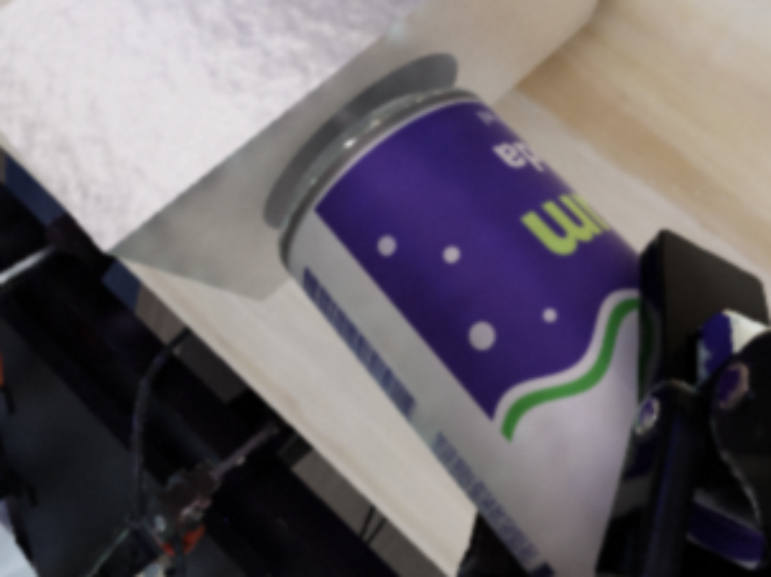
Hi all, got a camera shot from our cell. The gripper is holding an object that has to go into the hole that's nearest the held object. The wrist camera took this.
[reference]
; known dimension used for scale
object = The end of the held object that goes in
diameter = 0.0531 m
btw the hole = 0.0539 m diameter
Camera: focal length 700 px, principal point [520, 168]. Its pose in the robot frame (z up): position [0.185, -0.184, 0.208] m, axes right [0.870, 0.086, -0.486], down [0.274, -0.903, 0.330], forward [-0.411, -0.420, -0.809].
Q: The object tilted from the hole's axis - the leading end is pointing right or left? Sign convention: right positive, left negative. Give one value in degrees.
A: +1
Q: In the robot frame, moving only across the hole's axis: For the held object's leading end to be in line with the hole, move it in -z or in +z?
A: -z
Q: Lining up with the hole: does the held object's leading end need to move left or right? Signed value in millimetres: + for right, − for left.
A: +2.5
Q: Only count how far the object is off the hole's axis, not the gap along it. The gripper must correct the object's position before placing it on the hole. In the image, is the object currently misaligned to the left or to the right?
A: To the left
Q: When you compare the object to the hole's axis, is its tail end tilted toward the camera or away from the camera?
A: toward
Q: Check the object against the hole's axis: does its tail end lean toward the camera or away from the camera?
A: toward
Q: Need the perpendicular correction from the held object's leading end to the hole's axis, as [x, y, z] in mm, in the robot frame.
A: [-0.4, -0.7, -4.4]
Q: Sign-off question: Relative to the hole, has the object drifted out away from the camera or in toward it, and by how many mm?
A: In toward the camera, 3.7 mm
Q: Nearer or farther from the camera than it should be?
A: nearer
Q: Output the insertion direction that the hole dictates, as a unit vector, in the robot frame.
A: [-0.85, 0.53, 0.00]
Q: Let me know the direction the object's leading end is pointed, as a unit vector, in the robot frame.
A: [-0.89, 0.42, -0.14]
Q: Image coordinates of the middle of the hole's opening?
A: [367, 143]
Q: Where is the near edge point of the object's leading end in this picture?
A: [337, 130]
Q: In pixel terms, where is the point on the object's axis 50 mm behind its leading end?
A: [536, 347]
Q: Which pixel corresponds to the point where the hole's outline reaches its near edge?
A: [338, 110]
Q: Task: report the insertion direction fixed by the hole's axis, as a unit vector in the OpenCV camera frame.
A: [-0.69, -0.71, 0.12]
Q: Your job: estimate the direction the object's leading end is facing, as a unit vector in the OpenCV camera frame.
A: [-0.67, -0.67, 0.30]
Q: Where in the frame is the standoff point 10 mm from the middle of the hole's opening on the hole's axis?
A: [397, 176]
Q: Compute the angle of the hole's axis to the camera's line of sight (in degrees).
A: 73°
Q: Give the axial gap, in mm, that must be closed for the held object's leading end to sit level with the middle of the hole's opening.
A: 6.7 mm
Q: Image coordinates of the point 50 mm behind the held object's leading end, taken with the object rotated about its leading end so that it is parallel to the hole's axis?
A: [539, 345]
